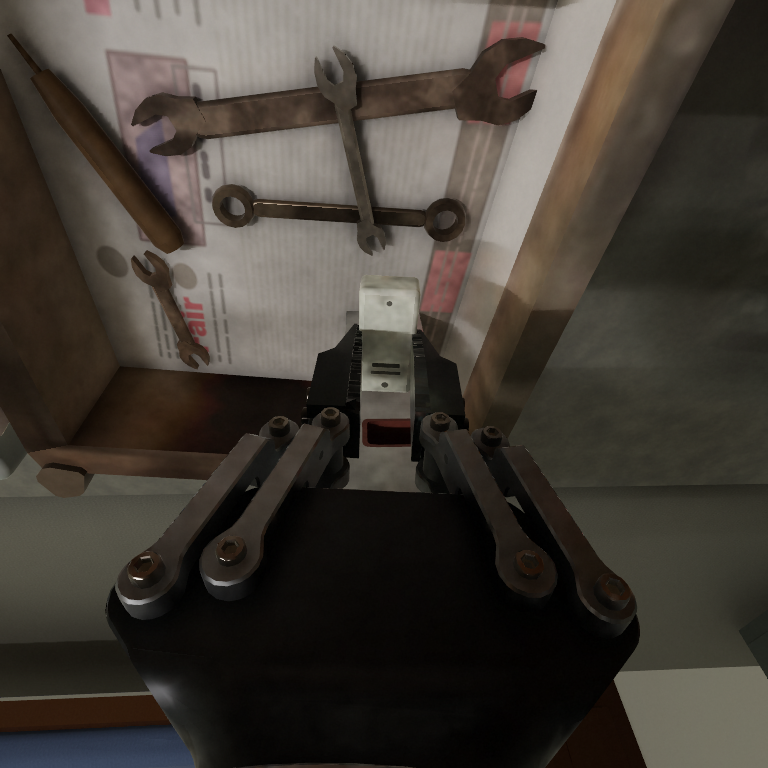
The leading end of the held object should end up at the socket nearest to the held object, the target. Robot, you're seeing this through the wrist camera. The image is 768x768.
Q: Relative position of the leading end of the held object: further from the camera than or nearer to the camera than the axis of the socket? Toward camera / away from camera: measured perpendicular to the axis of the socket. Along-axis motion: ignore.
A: further
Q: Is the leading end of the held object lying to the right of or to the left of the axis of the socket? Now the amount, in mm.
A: left, 5.0 mm
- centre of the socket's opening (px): (392, 432)
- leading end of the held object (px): (384, 383)
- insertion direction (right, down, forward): [-0.04, 0.76, 0.65]
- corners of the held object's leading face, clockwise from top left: (360, 373), (409, 375), (409, 394), (358, 392)
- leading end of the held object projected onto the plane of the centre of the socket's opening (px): (382, 422)
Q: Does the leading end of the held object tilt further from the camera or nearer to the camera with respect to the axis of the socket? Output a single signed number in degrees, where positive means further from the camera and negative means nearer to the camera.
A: -1
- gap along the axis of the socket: 23.6 mm
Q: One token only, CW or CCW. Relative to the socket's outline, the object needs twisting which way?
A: CCW
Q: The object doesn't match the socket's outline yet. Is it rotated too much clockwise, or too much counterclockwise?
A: It's rotated too much clockwise.
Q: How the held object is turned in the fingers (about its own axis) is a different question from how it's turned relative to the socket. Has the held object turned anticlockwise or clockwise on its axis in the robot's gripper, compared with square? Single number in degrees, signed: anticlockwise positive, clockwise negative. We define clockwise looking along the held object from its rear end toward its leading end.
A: +1
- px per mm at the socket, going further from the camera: 1.6
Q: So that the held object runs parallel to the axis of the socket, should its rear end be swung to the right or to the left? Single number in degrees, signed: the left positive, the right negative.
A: 0
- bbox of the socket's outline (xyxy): [366, 420, 420, 444]
